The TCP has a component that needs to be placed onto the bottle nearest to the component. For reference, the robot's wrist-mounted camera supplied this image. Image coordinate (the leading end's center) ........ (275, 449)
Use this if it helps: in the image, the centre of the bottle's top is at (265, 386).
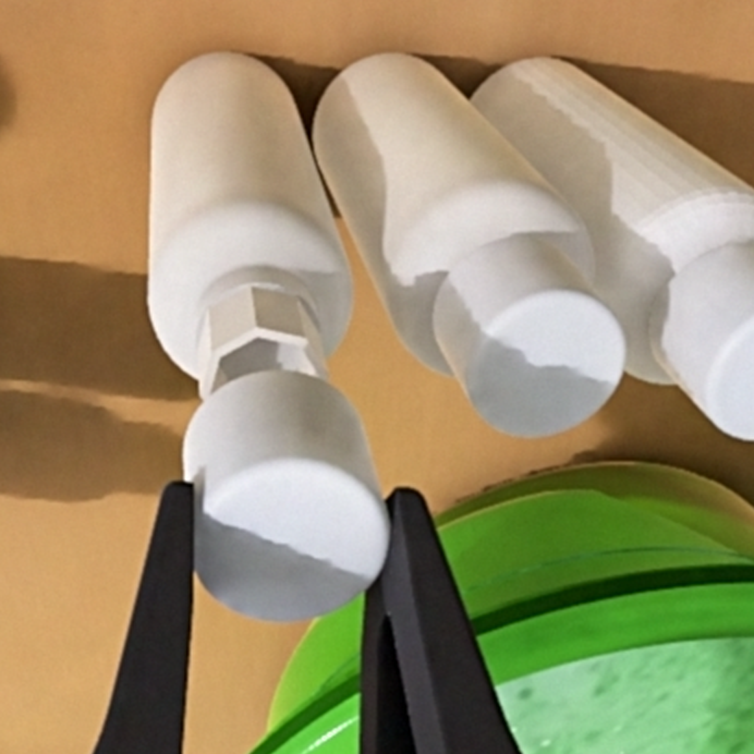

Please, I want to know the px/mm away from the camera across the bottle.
5.6
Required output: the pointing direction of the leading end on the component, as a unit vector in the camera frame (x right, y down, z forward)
[-0.12, -0.58, 0.81]
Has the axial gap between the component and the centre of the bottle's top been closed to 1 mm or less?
No
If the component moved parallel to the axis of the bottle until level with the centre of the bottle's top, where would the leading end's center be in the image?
(264, 377)
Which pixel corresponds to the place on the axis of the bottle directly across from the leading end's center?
(276, 459)
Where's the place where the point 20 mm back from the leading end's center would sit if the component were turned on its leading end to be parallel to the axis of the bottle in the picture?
(289, 540)
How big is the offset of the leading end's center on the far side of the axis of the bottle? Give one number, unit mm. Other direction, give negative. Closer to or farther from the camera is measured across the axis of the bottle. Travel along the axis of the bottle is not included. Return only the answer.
-2
